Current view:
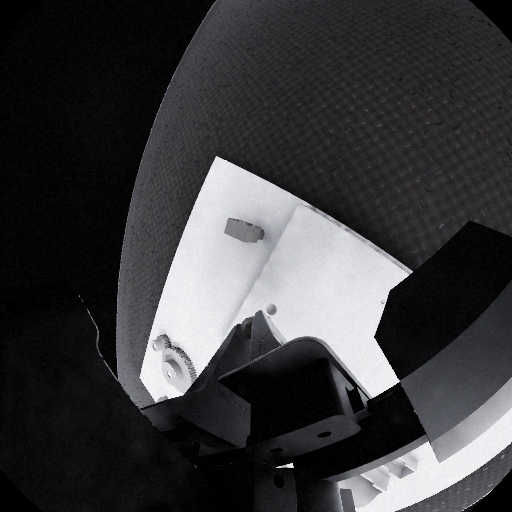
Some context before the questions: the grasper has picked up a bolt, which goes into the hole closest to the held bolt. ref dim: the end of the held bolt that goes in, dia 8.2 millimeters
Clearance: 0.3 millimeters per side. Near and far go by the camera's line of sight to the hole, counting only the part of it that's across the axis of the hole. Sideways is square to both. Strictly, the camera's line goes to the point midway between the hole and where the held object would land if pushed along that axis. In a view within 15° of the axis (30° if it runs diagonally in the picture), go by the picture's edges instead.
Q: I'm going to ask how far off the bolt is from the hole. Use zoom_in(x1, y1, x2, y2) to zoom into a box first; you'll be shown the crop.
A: zoom_in(220, 270, 320, 370)
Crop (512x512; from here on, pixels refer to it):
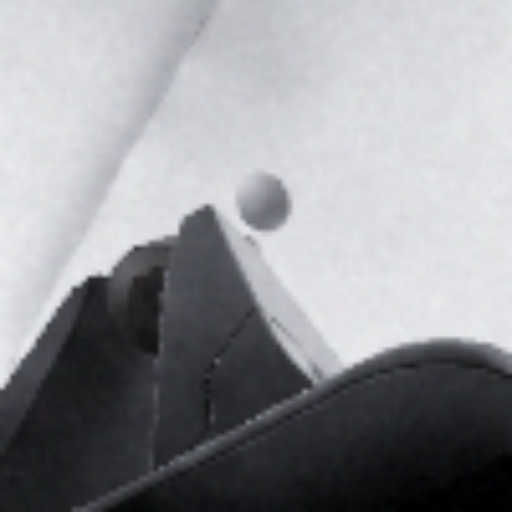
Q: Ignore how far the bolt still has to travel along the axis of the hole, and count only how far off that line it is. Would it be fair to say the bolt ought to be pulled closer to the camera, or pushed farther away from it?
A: pushed
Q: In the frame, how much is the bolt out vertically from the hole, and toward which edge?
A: 6 mm, toward the bottom edge
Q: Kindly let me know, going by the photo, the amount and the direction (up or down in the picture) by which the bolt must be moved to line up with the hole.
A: Up, 6 mm
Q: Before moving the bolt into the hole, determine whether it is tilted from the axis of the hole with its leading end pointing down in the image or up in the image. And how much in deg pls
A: 0.3° down
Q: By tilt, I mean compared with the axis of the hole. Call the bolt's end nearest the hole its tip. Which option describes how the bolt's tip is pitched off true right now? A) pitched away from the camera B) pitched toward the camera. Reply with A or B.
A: A
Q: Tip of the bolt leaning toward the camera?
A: No
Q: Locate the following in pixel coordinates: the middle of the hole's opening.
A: (262,201)
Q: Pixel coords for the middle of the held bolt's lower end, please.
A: (237,262)
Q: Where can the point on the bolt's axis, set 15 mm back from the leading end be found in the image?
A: (198,281)
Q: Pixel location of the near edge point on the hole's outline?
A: (286,190)
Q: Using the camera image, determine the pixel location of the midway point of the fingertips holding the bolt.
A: (165,279)
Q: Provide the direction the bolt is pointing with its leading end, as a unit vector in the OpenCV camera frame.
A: [0.35, 0.12, 0.93]
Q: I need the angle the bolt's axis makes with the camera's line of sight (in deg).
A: 19.9
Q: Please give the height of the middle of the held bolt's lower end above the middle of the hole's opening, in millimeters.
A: 15
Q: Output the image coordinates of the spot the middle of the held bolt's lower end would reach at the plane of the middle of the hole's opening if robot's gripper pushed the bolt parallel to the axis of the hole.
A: (291,236)
